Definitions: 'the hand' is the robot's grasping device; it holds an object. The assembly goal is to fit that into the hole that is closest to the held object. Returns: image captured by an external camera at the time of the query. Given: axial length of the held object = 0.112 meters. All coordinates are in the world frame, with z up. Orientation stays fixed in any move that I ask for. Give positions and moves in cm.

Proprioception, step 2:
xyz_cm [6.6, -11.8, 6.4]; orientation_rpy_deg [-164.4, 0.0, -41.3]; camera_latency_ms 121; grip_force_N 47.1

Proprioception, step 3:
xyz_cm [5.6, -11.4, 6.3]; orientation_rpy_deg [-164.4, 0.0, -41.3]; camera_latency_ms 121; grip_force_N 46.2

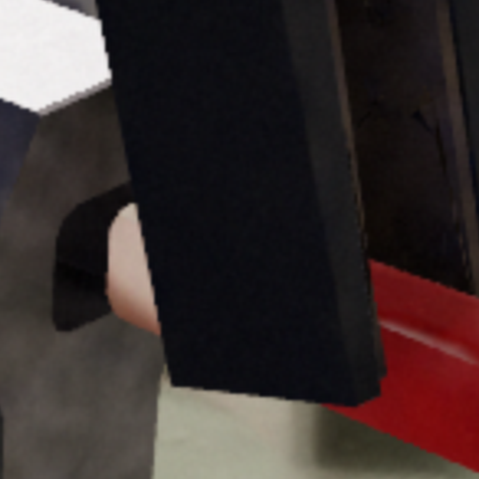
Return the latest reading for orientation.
[-164.4, 0.0, -41.3]
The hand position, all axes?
[5.6, -11.4, 6.3]
